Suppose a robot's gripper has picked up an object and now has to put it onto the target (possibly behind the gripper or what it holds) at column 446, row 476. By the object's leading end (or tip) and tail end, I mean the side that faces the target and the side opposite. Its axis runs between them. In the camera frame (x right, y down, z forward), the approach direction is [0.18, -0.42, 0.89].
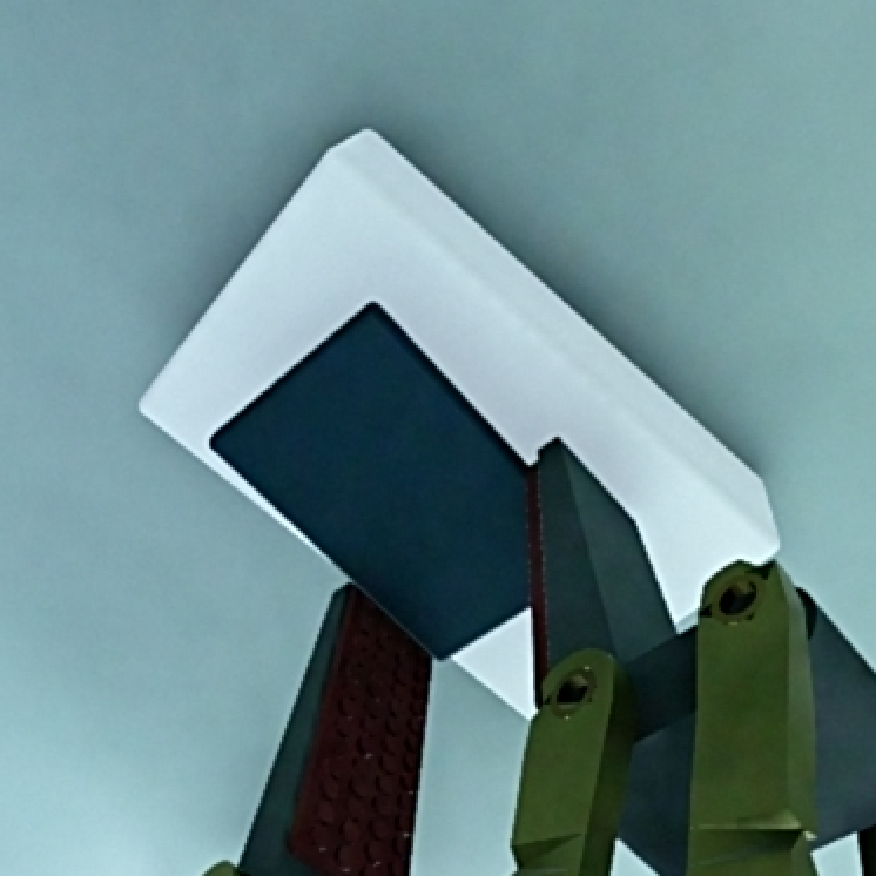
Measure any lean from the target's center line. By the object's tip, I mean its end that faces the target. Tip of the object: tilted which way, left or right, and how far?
6° to the left
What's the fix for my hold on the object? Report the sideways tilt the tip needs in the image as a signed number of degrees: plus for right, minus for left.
6°
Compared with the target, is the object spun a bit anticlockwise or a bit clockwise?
clockwise
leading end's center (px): [411, 489]
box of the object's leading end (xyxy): [211, 294, 607, 649]
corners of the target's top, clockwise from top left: [330, 145], [784, 548], [533, 727], [132, 410]
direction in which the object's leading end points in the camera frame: [0.08, -0.44, 0.89]
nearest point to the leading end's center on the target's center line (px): [439, 494]
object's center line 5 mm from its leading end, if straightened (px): [405, 504]
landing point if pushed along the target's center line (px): [419, 471]
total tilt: 6°
